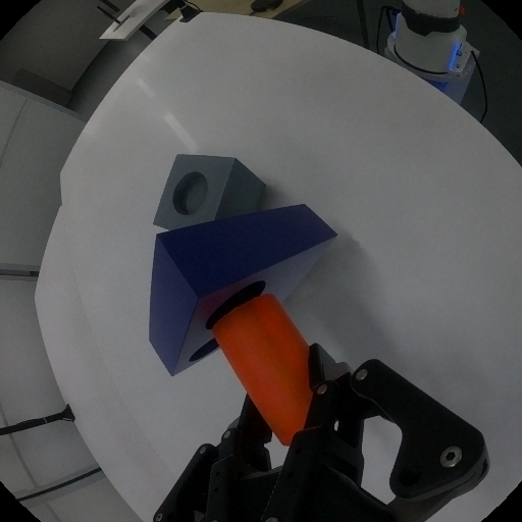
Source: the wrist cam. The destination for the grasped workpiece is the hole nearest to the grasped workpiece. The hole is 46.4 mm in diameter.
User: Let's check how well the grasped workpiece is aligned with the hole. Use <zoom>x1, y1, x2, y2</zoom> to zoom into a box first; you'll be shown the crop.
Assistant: <zoom>160, 240, 370, 450</zoom>
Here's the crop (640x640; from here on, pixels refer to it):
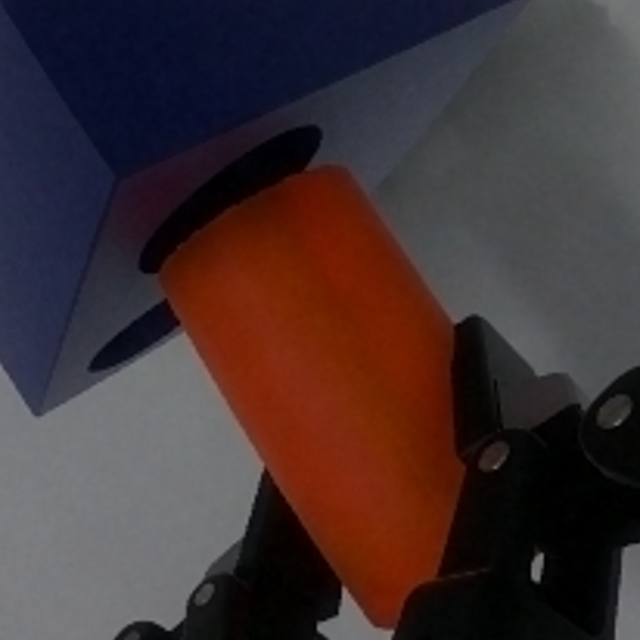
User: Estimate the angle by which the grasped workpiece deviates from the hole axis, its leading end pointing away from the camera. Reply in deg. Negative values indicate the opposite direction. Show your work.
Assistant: If it were straight, the grasped workpiece would be seen about 78° from end-on
It's seen about 75° from end-on
Its tail end leans 78 - 75 = 3° nearer to the camera, so its leading end points further from the camera
So: 3
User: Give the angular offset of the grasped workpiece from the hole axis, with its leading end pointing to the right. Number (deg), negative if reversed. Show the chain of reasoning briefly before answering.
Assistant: Leading end at (255, 229)
50 mm back along its center line: (388, 438)
If it were straight, that would be at (415, 418)
The difference has a component of 33.6 px to the left
At about 5.15 px/mm, that's 33.6 / 5.15 = 6.5 mm
Its tail end leans asin(6.5 / 50) = 7° that way, so its leading end points to the right
So: 7
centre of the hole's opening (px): (233, 203)
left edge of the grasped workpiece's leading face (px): (161, 284)
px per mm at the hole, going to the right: 4.9
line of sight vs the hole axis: 76°
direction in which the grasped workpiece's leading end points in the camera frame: [-0.52, -0.76, 0.40]
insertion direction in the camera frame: [-0.63, -0.70, 0.33]
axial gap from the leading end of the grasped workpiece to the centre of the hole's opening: 6.2 mm
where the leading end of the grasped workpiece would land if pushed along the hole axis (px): (237, 205)
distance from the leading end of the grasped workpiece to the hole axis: 3.6 mm
